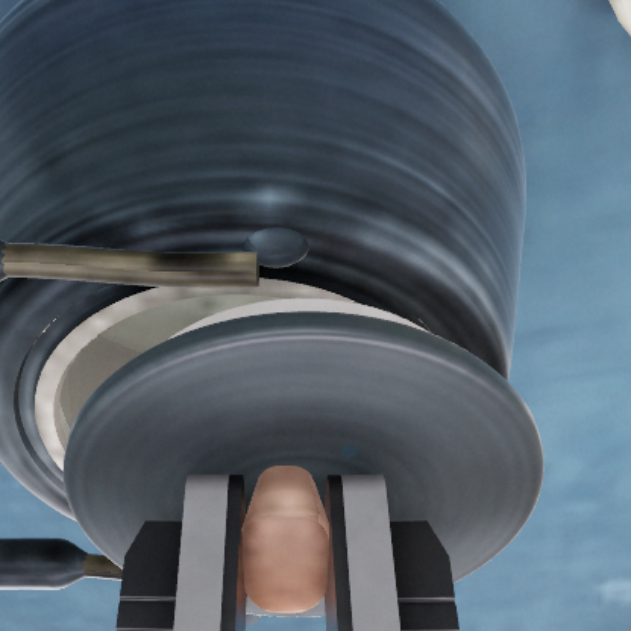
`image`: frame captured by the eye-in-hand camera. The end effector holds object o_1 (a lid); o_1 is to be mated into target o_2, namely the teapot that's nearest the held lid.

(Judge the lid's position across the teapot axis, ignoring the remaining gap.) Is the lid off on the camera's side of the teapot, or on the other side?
the camera's side
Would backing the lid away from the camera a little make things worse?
No
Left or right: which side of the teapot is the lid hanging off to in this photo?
right
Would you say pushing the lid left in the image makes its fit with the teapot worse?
No
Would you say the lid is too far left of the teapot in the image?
No
